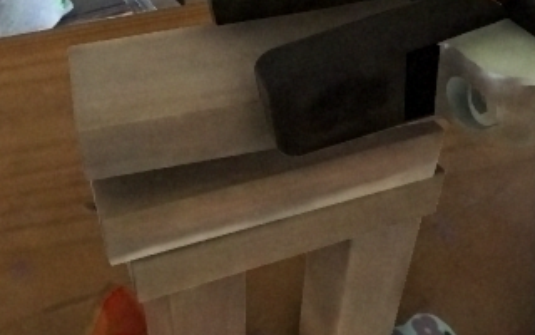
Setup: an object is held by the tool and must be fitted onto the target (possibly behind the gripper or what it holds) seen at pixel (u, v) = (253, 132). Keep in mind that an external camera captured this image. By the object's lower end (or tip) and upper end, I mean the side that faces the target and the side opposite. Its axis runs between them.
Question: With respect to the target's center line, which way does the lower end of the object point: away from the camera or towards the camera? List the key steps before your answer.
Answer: If it were straight, the object would be seen about 50° from end-on
It's seen about 44° from end-on
Its upper end leans 50 - 44 = 6° towards the camera, so its lower end points away from the camera
Final answer: Away

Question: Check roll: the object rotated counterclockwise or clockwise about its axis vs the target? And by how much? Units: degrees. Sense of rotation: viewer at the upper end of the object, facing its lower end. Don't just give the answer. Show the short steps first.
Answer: Across its lower end, its midline runs from (80, 133) to (421, 75)
Matched to the target, that would run from (82, 146) to (410, 65)
So it's rolled about 5° clockwise
Final answer: Clockwise, 5°

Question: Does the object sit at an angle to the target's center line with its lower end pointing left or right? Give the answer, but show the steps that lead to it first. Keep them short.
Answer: Lower end at (253, 104)
10 mm back along its center line: (256, 69)
If it were straight, that would be at (254, 66)
The difference has a component of 2.4 px right
At about 5.08 px/mm, that's 2.4 / 5.08 = 0.5 mm
Its upper end leans asin(0.5 / 10) = 3° that way, so its lower end points left
Final answer: Left

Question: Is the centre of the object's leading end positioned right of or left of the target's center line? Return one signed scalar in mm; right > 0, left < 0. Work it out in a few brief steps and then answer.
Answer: Lower end at (253, 104), target at (253, 132)
Gap along the axis ≈ 8.5 mm
Pushed straight on, it lands at (253, 133)
Its miss has a component of 0.3 px left
Scale that way ≈ 4.66 px/mm
Offset = 0.3 / 4.66 = 0.1 mm
Final answer: -0.1
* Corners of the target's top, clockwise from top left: (78, 134), (369, 63), (450, 129), (98, 223)
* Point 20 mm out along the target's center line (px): (254, 59)
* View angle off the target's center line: 47°
